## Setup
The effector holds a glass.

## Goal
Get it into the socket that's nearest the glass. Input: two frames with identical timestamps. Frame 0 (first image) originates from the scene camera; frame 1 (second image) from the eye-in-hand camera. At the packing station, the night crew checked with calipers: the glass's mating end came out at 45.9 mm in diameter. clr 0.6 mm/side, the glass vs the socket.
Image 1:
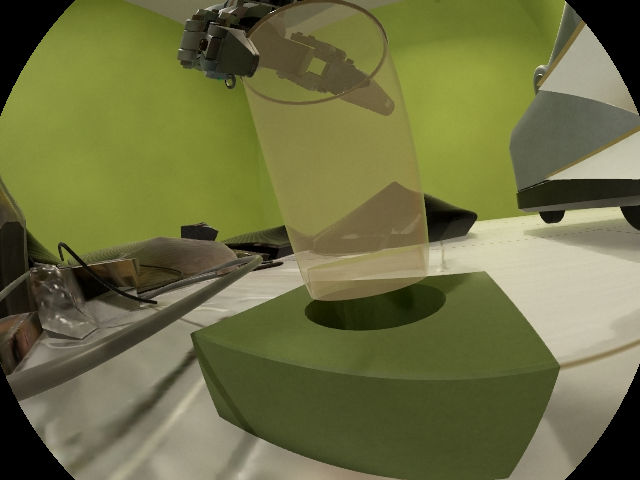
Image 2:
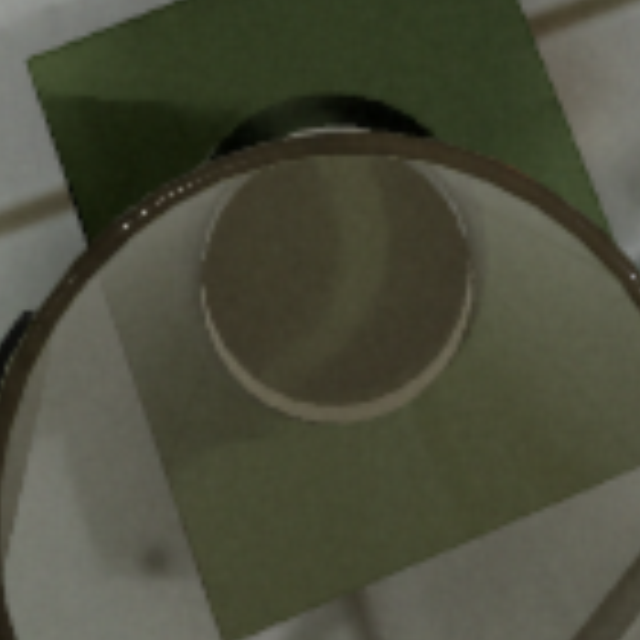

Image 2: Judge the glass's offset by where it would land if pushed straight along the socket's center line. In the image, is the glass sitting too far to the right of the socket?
Yes

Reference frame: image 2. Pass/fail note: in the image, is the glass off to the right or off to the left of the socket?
Off to the right

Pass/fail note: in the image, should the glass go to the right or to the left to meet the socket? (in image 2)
To the left

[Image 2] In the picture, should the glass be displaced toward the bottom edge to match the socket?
No

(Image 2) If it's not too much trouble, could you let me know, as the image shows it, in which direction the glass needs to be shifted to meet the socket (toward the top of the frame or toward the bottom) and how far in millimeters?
Toward the top of the frame, 1 mm

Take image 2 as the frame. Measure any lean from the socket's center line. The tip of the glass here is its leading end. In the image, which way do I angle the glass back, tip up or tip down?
Tip down
